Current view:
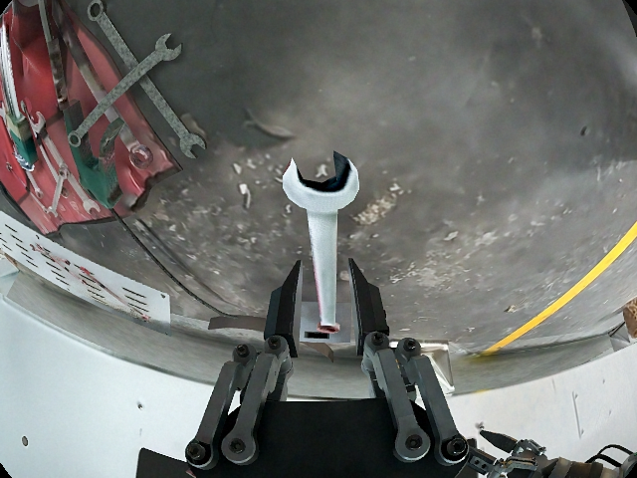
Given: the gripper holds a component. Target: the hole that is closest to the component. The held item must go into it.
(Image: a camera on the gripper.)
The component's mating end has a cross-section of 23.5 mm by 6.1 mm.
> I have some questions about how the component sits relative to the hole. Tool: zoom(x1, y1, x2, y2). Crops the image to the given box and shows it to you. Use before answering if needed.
zoom(280, 290, 380, 390)
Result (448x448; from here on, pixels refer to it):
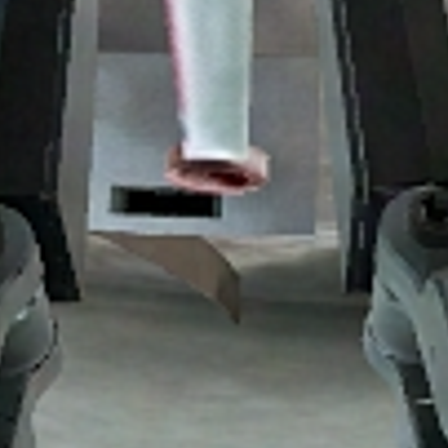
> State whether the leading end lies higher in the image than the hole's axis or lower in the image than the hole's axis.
higher
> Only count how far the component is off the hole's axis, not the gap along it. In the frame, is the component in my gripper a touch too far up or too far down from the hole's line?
up
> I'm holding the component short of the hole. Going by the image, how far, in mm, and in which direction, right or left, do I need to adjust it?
13.8 mm, left
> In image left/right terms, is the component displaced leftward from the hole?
No
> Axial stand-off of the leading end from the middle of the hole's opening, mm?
Can't tell exactly when looking along the axis: about 0 to 30 mm. A side view would help.
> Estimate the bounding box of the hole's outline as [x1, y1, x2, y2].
[116, 186, 213, 216]
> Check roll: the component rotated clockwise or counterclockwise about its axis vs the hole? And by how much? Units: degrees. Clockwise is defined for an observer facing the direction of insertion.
clockwise, 1°
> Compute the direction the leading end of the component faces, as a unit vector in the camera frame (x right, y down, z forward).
[0.05, 0.59, 0.81]
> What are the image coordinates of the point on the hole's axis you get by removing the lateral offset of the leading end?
(160, 200)
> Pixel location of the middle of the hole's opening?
(165, 202)
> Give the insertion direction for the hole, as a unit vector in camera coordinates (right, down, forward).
[0.08, 0.38, 0.92]
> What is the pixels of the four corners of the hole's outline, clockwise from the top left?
(118, 186), (213, 190), (212, 216), (116, 212)
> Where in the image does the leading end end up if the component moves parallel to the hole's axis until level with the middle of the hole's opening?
(220, 184)
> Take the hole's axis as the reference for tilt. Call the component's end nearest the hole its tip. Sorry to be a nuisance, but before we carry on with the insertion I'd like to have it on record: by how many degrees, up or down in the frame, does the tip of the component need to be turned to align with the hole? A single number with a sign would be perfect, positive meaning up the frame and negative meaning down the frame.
+13°
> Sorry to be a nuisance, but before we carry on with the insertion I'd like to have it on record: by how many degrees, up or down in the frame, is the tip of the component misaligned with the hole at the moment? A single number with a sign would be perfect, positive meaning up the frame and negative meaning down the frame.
-13°
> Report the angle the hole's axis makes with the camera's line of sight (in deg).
6°
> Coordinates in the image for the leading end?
(217, 181)
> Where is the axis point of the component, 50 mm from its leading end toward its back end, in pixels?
(212, 112)
